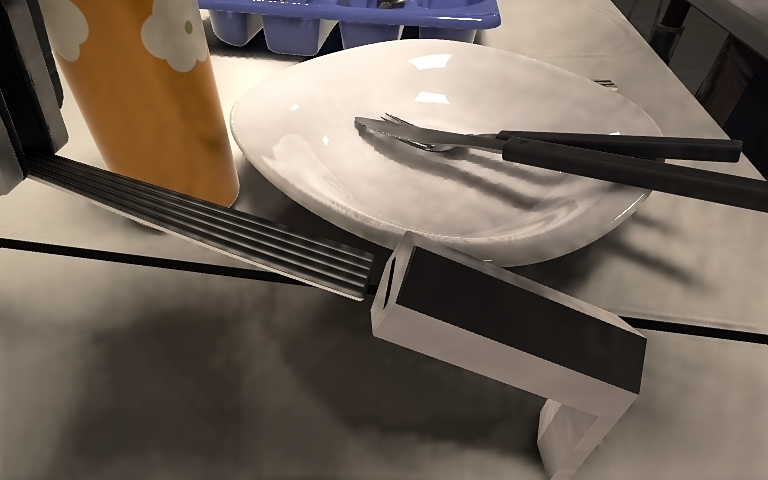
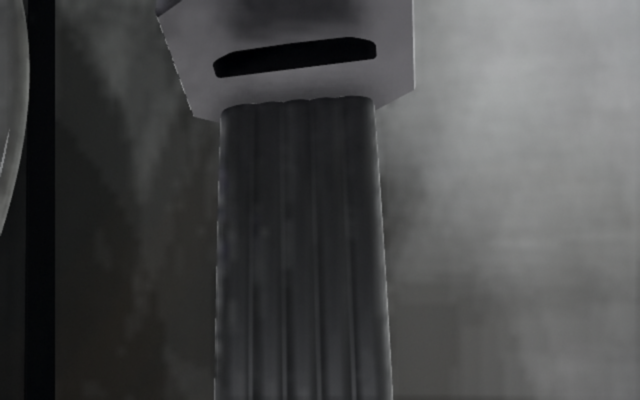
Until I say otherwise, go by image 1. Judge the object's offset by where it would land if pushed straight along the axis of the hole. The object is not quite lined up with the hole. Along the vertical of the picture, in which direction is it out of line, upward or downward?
Downward
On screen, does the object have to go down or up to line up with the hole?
Up
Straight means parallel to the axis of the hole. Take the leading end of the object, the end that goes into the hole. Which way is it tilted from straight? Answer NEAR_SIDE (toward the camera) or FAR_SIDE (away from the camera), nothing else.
NEAR_SIDE
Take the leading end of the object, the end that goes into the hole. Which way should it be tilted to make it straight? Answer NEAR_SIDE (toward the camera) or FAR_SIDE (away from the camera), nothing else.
FAR_SIDE
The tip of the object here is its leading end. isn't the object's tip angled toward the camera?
yes
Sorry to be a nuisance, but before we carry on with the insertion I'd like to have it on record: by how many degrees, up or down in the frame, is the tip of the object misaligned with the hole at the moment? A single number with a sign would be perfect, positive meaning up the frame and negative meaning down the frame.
+2.7°
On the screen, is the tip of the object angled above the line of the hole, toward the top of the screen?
Yes
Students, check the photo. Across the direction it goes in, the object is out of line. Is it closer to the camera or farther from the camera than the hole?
Farther
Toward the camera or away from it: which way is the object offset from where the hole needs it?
Away
